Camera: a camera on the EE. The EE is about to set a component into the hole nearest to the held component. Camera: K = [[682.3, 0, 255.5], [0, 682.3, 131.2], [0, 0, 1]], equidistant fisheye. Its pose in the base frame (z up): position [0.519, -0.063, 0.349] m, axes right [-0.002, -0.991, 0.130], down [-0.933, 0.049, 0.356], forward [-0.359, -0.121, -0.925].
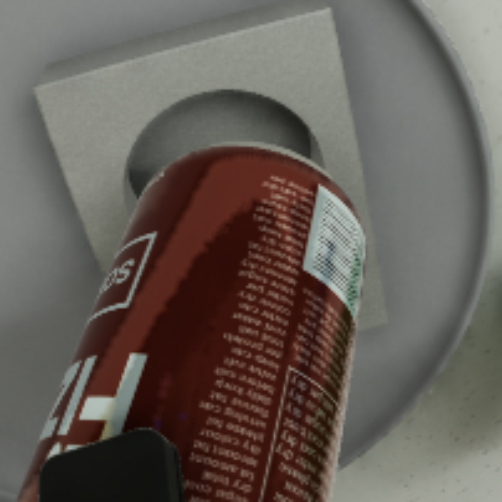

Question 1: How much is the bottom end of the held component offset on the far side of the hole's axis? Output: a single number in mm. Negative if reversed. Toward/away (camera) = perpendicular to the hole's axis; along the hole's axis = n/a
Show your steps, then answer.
Leading end at (259, 206), hole at (225, 187)
Gap along the axis ≈ 21.8 mm
Pushed straight in, it lands at (248, 170)
Its miss has a component of 10.5 px nearer to the camera
Scale that way ≈ 3.24 px/mm
Offset = 10.5 / 3.24 = 3.2 mm
So: -3.2

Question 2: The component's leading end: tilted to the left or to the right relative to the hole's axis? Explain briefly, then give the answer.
Leading end at (259, 206)
50 mm back along its center line: (210, 383)
If it were straight, that would be at (295, 328)
The difference has a component of 99.4 px to the left
At about 5.13 px/mm, that's 99.4 / 5.13 = 19.4 mm
Its tail end leans asin(19.4 / 50) = 23° that way, so its leading end points to the right
So: right

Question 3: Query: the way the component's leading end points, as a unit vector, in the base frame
[0.35, -0.32, -0.88]

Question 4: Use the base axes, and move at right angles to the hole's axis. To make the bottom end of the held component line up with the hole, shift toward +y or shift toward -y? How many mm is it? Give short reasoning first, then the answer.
Move to the right ≈ -7.4 mm, along [0.21, -0.98, 0.00]
Move further from the camera ≈ 3.2 mm, along [-0.98, -0.21, 0.00]
y: -7.4 × -0.98 + 3.2 × -0.21 = 6.6 mm
So: 6.6 mm +y

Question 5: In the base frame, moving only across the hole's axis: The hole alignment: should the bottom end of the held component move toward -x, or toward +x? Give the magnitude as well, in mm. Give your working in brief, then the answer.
Move to the right ≈ -7.4 mm, along [0.21, -0.98, 0.00]
Move further from the camera ≈ 3.2 mm, along [-0.98, -0.21, 0.00]
x: -7.4 × 0.21 + 3.2 × -0.98 = -4.7 mm
So: 4.7 mm -x

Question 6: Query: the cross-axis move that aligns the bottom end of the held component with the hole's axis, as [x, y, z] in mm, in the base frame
[-4.7, 6.5, 0.0]

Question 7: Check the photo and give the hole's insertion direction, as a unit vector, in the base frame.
[0.00, 0.00, -1.00]

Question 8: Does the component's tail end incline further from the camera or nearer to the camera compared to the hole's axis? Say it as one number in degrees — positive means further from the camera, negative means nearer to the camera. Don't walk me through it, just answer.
18

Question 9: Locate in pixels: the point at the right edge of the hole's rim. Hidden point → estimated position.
(324, 162)

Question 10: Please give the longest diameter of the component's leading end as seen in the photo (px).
184

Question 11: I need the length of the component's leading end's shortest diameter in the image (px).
120

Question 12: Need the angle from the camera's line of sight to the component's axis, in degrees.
49

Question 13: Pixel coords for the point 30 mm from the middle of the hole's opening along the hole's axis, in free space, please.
(236, 241)

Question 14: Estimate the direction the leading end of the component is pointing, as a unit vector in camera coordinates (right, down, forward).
[0.20, -0.66, 0.73]
